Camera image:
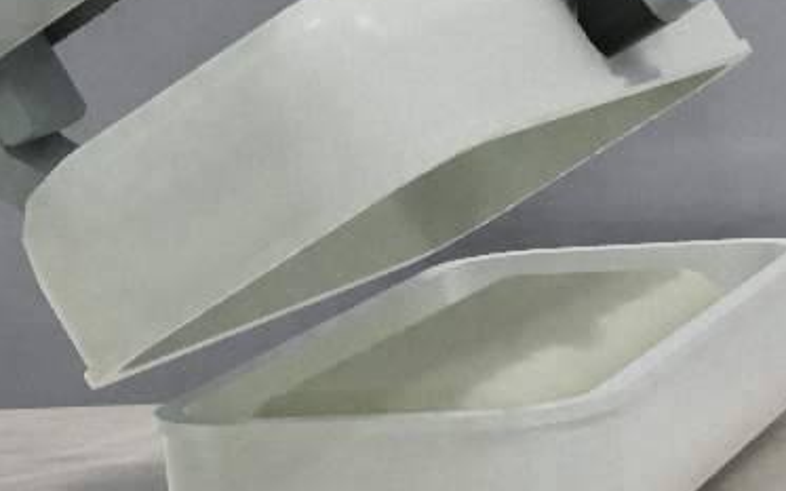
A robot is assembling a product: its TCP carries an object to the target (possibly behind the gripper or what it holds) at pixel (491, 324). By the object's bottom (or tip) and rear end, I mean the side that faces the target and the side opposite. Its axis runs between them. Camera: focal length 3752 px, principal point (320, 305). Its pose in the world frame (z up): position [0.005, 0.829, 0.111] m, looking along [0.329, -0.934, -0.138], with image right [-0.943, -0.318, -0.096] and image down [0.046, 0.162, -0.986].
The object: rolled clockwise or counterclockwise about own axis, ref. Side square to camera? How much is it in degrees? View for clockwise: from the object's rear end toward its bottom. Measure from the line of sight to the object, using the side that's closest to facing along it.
19° clockwise
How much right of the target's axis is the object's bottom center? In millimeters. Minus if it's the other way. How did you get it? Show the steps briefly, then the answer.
Bottom at (453, 203), target at (491, 324)
Gap along the axis ≈ 20.3 mm
Pushed straight on, it lands at (466, 344)
Its miss has a component of 26.9 px left
Scale that way ≈ 6.9 px/mm
Offset = 26.9 / 6.9 = 3.9 mm
So: -3.9
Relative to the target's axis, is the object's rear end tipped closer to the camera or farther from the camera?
Farther
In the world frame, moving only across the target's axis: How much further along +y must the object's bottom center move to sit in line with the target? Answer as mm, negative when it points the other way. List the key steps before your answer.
Move right ≈ 3.9 mm, along [-0.96, -0.29, 0.00]
Move farther from the camera ≈ 17.0 mm, along [0.29, -0.96, 0.00]
y: 3.9 × -0.29 + 17.0 × -0.96 = -17.5 mm
So: -17.5
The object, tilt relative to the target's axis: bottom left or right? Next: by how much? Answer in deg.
26° right
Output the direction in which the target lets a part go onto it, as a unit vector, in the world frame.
[0.00, 0.00, -1.00]
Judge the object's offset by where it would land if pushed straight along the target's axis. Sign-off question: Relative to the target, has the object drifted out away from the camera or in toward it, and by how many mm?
In toward the camera, 17.0 mm
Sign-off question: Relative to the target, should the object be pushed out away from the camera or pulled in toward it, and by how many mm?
Out away from the camera, 17.0 mm
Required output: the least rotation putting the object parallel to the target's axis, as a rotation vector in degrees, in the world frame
[-2, -28, 0]
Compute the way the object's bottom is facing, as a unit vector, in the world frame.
[-0.46, 0.03, -0.88]
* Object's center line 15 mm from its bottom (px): (399, 113)
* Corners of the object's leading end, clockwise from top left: (50, 407), (472, 137), (773, 42), (440, 252)
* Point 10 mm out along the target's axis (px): (485, 257)
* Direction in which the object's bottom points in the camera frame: [0.51, 0.86, -0.06]
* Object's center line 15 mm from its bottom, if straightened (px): (444, 98)
